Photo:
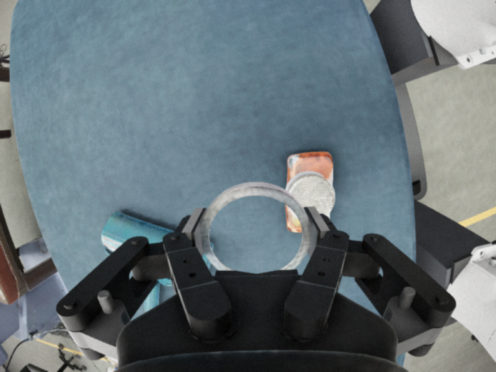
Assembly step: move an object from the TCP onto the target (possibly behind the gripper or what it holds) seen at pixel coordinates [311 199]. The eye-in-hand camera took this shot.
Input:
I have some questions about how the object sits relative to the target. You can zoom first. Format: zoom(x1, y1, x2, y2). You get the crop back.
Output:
zoom(120, 80, 360, 320)
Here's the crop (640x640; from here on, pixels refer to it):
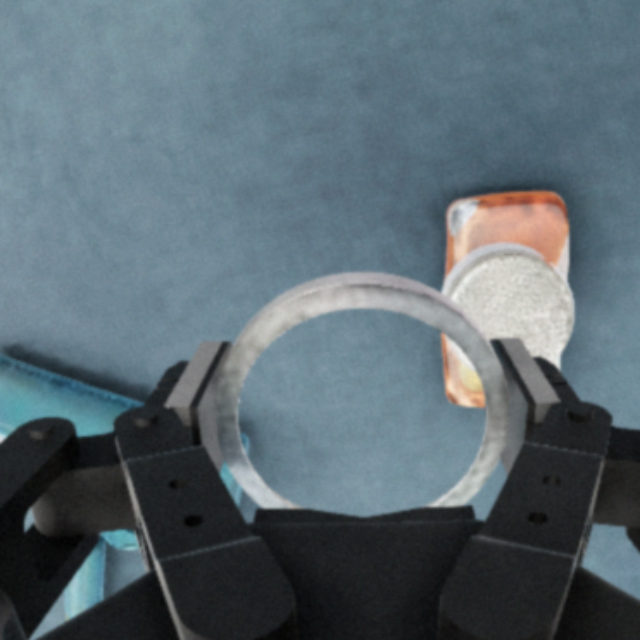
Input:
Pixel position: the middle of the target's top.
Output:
(510, 319)
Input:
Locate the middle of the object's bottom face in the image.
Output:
(362, 409)
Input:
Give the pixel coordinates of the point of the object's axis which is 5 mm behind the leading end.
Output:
(362, 420)
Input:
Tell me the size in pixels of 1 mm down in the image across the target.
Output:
2.3
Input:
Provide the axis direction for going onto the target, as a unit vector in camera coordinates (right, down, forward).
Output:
[0.11, -0.20, 0.97]
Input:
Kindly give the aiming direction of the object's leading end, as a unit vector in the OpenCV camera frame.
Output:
[0.02, -0.29, 0.96]
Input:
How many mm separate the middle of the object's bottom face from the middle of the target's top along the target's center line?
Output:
Unclear from this far: roughly 114 to 143 mm. A closer look would settle it.
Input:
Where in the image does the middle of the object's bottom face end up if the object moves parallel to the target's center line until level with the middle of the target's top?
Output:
(389, 281)
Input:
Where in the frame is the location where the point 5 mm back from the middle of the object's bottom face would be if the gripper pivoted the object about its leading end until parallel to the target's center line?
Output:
(360, 418)
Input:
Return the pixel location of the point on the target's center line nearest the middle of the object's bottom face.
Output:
(589, 475)
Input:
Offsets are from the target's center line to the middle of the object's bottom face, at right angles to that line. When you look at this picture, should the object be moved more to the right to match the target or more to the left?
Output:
right
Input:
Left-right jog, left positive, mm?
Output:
-52 mm
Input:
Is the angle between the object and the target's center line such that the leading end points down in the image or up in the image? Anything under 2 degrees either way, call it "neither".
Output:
up
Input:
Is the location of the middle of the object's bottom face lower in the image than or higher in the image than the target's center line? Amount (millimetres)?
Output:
higher, 16 mm
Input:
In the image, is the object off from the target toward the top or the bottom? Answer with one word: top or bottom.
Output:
top
